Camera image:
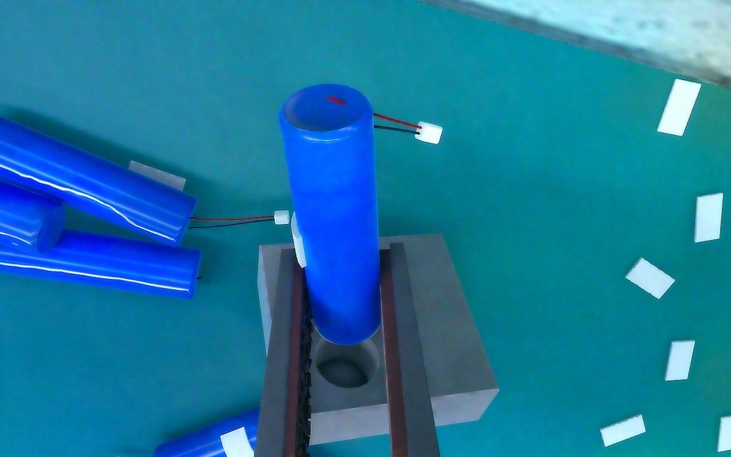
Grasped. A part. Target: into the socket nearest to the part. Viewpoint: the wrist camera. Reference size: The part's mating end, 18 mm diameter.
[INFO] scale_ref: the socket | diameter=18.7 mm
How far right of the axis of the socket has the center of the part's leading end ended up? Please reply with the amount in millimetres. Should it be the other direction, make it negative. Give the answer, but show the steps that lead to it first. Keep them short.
Leading end at [348, 318], socket at [347, 357]
Gap along the axis ≈ 17.7 mm
Pushed straight in, it lands at [339, 352]
Its miss has a component of 9.0 px left
Scale that way ≈ 3.5 px/mm
Offset = 9.0 / 3.5 = 2.6 mm
=> -2.6

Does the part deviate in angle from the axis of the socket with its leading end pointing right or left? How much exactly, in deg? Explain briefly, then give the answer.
Leading end at [348, 318]
50 mm back along its center line: [333, 174]
If it were straight, that would be at [382, 189]
The difference has a component of 51.7 px left
At about 4.81 px/mm, that's 51.7 / 4.81 = 10.7 mm
Its rear end leans asin(10.7 / 50) = 12° that way, so its leading end points right
=> 12° right

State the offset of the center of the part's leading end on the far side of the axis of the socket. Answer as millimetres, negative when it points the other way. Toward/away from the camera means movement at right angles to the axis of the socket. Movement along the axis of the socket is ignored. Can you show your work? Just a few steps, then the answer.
Leading end at [348, 318], socket at [347, 357]
Gap along the axis ≈ 17.7 mm
Pushed straight in, it lands at [339, 352]
Its miss has a component of 3.1 px away from the camera
Scale that way ≈ 3.09 px/mm
Offset = 3.1 / 3.09 = 1.0 mm
=> +1.0

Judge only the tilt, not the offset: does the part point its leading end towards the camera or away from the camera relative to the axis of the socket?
towards

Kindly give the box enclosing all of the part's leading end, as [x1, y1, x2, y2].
[313, 292, 382, 347]

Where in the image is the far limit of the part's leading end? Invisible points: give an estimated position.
[355, 292]

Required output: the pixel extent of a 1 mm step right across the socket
3.5

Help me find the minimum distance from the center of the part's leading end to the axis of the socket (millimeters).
2.8
